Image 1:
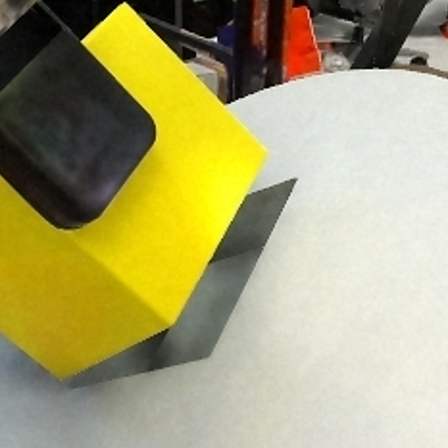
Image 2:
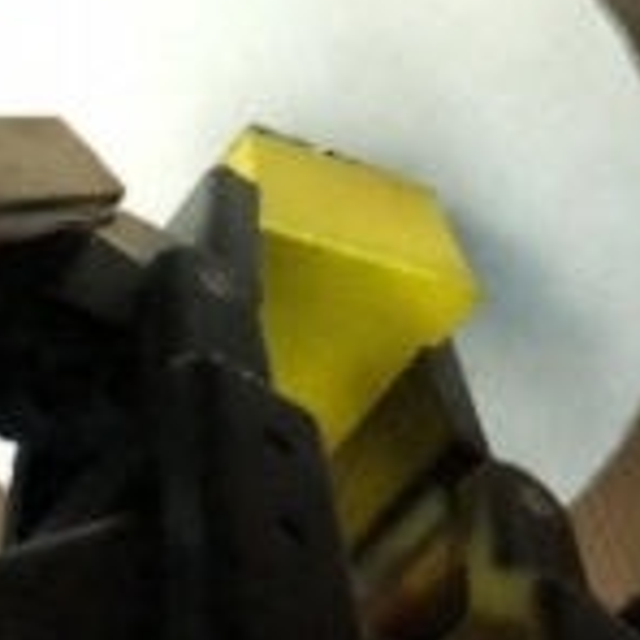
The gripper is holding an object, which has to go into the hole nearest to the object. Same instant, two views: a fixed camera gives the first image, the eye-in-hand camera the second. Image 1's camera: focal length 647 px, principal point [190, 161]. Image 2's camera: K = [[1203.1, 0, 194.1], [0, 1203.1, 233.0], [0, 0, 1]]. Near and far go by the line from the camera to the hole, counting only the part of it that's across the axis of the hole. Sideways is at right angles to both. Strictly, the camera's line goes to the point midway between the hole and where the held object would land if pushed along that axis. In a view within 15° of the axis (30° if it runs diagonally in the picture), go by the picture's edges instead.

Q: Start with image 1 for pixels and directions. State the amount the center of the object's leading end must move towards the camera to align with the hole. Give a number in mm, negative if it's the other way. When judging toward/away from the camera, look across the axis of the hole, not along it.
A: -1.6
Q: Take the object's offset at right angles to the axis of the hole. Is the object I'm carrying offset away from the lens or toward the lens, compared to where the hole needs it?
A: It's offset toward the lens.
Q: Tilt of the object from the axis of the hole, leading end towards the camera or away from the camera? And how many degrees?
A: Towards, 10°
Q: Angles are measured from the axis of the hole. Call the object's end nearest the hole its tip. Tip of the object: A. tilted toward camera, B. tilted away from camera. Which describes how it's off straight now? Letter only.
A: A
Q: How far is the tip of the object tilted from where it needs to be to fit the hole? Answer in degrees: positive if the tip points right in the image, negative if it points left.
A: +6°
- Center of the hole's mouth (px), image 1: [187, 278]
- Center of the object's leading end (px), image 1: [168, 262]
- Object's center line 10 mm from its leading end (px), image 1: [130, 226]
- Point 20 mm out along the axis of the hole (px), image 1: [125, 203]
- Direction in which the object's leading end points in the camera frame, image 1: [0.67, 0.68, 0.29]
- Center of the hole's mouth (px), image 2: [262, 256]
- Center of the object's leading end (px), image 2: [257, 257]
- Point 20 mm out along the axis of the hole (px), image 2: [242, 294]
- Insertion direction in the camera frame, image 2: [0.19, -0.25, 0.95]
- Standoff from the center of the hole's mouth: 6.2 mm
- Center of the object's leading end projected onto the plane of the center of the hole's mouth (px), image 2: [263, 246]
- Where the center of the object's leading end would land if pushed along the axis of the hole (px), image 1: [187, 284]
